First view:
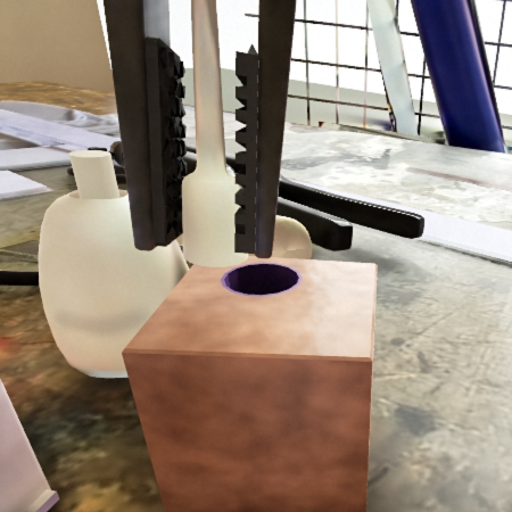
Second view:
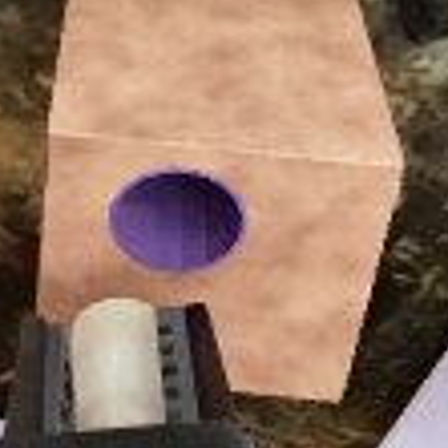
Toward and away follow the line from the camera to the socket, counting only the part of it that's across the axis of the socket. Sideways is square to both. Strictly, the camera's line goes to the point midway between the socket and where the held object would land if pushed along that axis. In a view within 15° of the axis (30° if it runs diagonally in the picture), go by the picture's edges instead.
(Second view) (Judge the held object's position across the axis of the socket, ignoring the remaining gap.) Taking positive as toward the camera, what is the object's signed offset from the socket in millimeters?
-11 mm
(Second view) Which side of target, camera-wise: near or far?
Far.
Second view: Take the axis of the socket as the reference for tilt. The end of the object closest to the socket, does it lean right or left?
It leans left.
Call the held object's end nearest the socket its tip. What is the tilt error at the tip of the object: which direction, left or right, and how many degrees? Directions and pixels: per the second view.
Left, 4°
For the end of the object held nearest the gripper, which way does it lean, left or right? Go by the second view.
right
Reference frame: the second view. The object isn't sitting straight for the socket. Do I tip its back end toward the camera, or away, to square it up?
Away
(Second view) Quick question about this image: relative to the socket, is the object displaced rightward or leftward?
It's displaced leftward.
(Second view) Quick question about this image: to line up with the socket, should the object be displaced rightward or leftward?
It should be displaced rightward.
